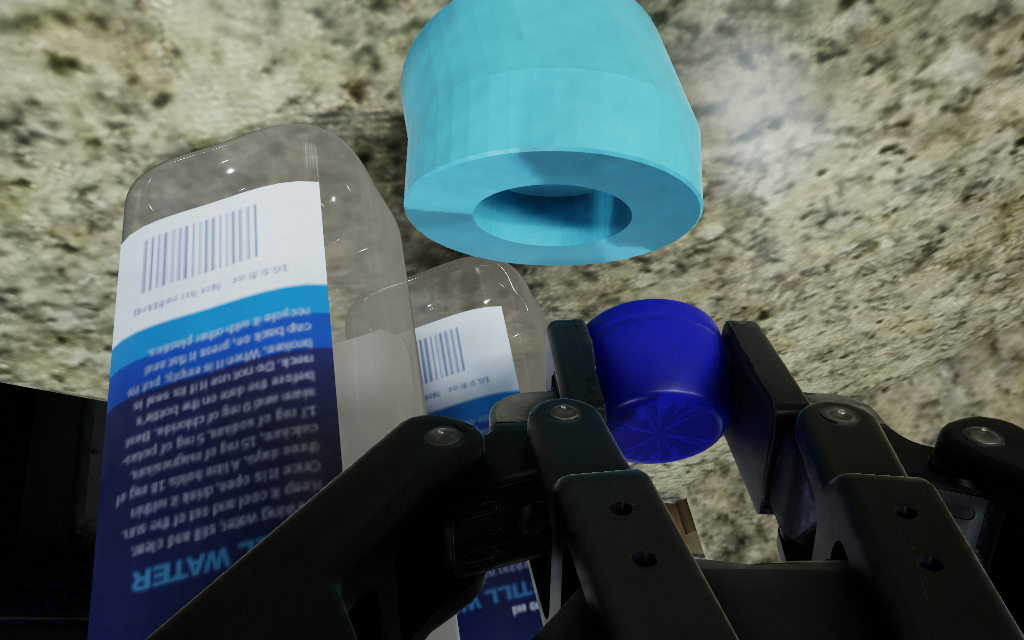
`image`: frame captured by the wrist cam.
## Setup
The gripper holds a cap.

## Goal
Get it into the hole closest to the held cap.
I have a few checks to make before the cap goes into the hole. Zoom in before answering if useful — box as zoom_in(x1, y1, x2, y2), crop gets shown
zoom_in(440, 20, 1010, 590)
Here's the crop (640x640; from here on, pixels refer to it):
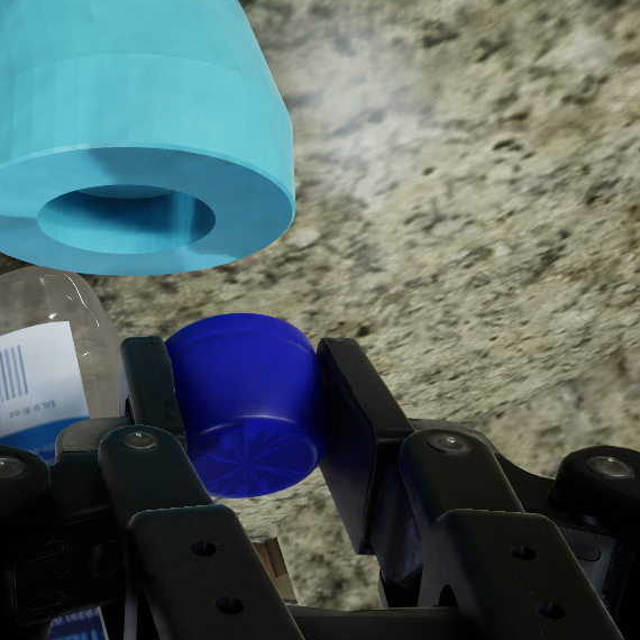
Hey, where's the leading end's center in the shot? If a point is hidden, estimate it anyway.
(231, 361)
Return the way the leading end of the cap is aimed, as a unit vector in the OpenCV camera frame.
[-0.01, -0.77, 0.63]
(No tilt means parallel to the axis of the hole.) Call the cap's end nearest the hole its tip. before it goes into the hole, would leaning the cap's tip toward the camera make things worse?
no
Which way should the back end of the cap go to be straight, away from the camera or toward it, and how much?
Away from the camera, 23.8 degrees.
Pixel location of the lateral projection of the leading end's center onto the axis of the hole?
(123, 368)
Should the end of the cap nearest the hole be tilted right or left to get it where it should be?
right
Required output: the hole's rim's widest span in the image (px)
179
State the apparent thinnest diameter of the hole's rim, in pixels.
69
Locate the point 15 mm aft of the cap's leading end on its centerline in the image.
(240, 428)
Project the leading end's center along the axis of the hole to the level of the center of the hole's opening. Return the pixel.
(228, 209)
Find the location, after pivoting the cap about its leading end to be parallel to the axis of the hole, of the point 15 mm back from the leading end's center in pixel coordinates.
(232, 440)
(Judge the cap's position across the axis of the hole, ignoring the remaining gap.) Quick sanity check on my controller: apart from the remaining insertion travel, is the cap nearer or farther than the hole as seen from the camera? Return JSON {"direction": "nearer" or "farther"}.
{"direction": "nearer"}
